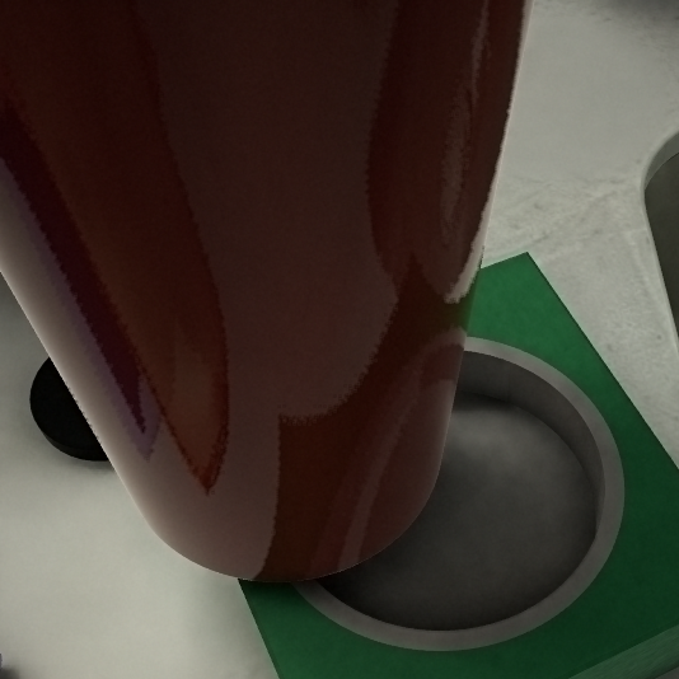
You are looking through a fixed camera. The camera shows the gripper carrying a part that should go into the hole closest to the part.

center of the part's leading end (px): (287, 446)
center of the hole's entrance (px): (442, 478)
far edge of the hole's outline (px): (417, 351)
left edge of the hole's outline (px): (279, 503)
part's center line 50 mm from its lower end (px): (263, 292)
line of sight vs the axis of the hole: 31°
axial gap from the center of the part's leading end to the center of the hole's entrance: 3.2 mm
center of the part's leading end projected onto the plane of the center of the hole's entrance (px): (289, 453)
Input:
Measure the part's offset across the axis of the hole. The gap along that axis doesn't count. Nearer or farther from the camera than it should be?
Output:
farther
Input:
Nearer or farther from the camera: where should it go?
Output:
nearer
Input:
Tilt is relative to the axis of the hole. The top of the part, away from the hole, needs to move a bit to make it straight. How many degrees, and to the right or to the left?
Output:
4° to the left
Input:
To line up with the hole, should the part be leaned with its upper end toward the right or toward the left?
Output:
Its upper end should be leaned toward the left.
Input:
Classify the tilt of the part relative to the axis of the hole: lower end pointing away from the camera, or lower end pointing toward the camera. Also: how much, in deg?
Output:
toward, 1°
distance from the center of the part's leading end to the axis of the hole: 35.3 mm
